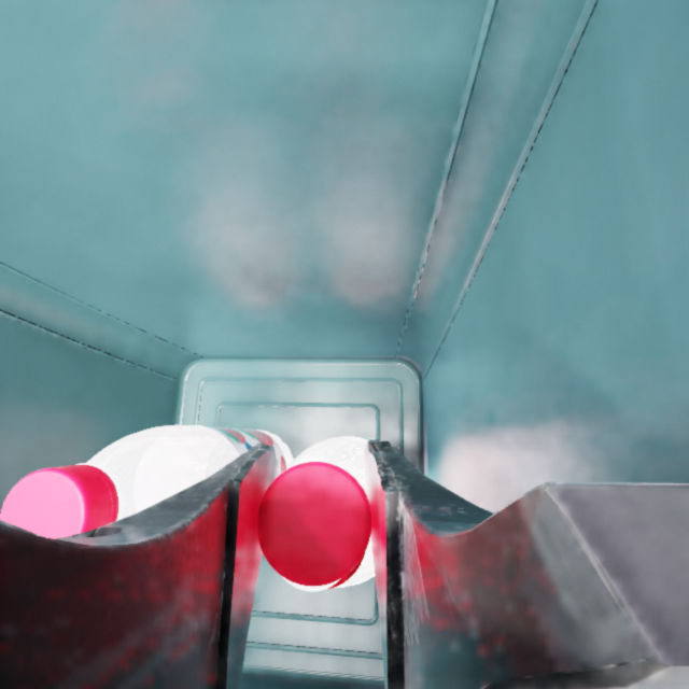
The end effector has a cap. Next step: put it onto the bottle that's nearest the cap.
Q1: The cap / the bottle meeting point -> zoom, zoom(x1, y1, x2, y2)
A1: zoom(200, 400, 430, 630)
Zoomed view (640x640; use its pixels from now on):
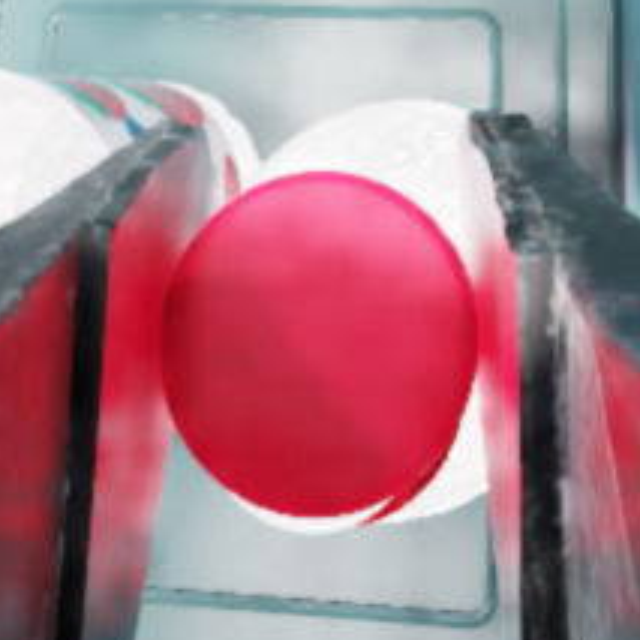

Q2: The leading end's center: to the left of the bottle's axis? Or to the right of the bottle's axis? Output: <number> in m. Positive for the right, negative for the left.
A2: +0.0025

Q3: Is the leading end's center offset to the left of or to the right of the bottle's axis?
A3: Right

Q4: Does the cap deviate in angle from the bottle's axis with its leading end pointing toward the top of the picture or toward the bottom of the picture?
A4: Down

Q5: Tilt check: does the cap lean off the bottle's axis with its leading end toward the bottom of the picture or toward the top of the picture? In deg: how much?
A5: Down, 5.6°

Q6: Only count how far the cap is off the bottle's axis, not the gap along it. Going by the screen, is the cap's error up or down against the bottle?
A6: The error is up on the screen.

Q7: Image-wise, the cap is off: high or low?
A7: High
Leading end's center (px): (328, 327)
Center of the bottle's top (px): (310, 408)
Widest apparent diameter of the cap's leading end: 324 px
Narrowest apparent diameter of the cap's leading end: 298 px
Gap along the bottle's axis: 0.0032 m
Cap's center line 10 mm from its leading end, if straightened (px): (310, 345)
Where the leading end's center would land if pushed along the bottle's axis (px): (334, 322)
